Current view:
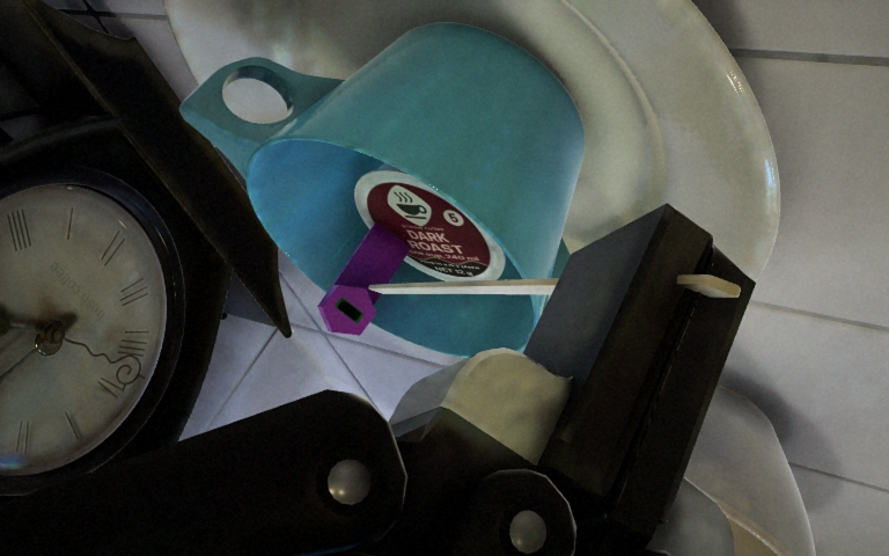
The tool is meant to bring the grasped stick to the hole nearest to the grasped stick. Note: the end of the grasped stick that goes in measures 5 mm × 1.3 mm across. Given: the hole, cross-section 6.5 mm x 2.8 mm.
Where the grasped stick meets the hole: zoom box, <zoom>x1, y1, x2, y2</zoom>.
<zoom>300, 210, 430, 340</zoom>
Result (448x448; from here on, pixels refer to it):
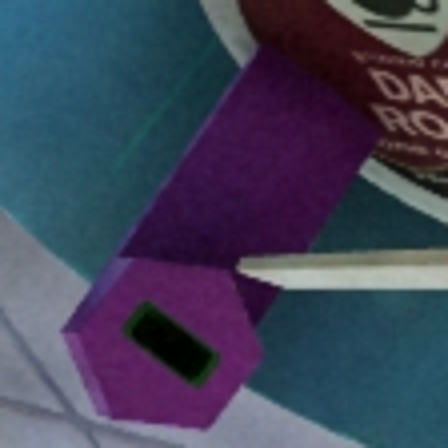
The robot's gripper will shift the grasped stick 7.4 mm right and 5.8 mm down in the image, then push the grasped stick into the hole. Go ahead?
No. That move goes the wrong way. Swing the grasped stick's back end 5 deg left, pivoting on its leading end. Twist it 19 deg clockwise, as seen from its back end. Move the grasped stick 7.4 mm left and 5.8 mm down in the image. Then guide it straight in.
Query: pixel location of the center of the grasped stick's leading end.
[265, 273]
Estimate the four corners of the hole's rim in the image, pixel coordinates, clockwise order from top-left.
[149, 305], [215, 354], [193, 382], [128, 334]
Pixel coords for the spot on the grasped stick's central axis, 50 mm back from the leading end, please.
[426, 271]
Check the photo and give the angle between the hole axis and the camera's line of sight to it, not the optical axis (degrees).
6 deg
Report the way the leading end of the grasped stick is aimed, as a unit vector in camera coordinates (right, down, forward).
[-0.28, 0.01, 0.96]
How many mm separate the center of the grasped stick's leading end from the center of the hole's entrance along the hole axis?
Unclear when looking along the axis: roughly 0 to 22 mm. A side view would settle it.
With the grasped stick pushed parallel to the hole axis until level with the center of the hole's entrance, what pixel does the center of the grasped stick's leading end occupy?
[264, 273]
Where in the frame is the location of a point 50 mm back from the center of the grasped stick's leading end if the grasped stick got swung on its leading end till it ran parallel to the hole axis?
[365, 267]
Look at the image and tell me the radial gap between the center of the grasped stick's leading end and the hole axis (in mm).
9.4 mm
